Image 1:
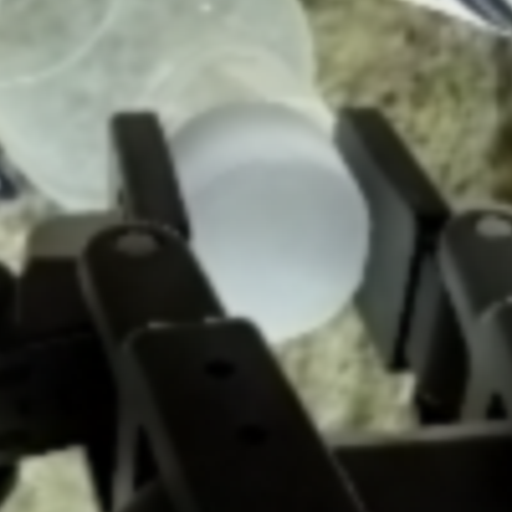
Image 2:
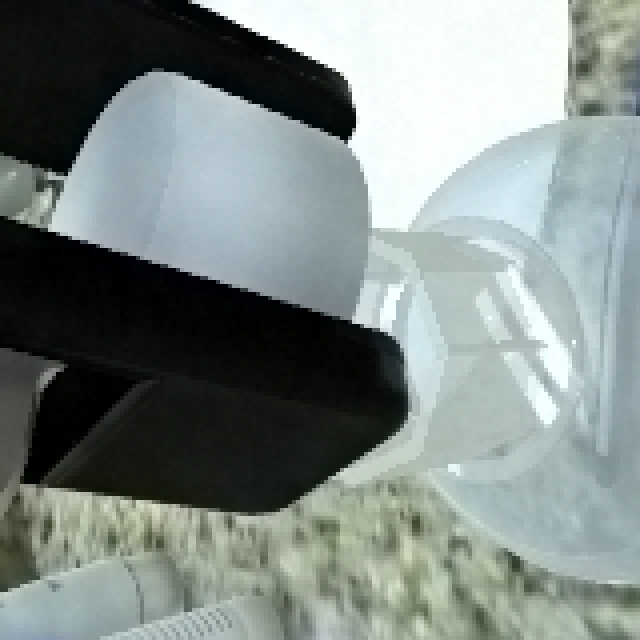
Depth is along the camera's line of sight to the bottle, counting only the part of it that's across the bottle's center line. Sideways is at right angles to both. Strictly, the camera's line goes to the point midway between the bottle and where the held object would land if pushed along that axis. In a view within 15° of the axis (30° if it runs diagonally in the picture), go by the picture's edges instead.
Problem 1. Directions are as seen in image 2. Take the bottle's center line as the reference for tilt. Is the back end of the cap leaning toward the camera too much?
No
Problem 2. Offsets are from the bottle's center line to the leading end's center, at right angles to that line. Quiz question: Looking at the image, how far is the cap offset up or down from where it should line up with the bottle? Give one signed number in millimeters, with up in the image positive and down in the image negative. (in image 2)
+6.9 mm
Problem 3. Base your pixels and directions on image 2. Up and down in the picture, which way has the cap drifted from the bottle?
Up
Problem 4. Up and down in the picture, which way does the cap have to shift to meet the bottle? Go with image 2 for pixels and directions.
Down
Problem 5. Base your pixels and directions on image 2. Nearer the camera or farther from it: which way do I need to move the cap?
Nearer the camera.
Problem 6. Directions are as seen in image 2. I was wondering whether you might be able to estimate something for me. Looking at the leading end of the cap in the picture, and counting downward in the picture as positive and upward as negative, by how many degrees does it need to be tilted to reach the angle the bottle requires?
-13°
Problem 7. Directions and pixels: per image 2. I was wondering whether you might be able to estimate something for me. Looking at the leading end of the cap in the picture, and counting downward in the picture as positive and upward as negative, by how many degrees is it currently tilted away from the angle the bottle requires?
+13°
